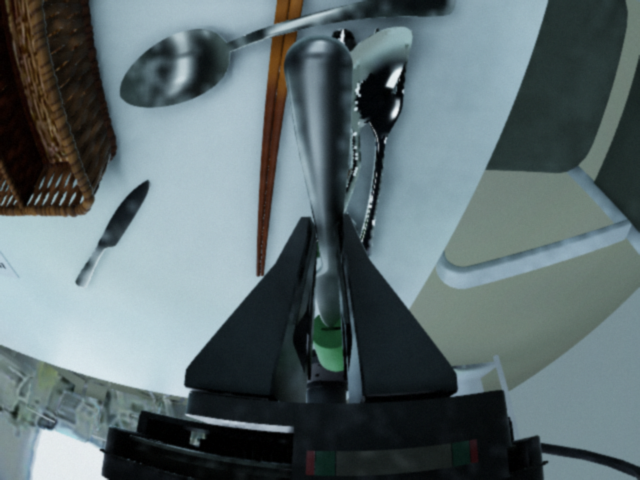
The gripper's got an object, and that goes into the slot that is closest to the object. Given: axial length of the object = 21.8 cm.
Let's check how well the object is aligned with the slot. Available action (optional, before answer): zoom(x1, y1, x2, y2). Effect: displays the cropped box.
zoom(290, 250, 390, 350)
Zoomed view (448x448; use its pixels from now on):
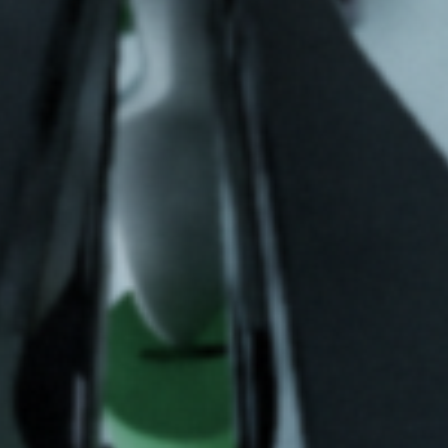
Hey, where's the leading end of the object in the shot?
(184, 344)
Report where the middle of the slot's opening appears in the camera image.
(187, 353)
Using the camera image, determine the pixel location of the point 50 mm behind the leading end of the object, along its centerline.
(176, 251)
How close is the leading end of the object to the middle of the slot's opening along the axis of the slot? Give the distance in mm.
3.3 mm
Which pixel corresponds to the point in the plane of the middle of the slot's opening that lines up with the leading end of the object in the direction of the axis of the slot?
(186, 352)
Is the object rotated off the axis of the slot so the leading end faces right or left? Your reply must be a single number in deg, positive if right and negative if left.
-1.8
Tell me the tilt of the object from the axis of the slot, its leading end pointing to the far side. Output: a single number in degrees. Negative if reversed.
13.3
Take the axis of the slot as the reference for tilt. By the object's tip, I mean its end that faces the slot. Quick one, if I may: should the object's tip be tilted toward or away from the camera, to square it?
Toward
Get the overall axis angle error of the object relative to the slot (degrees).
13.4°
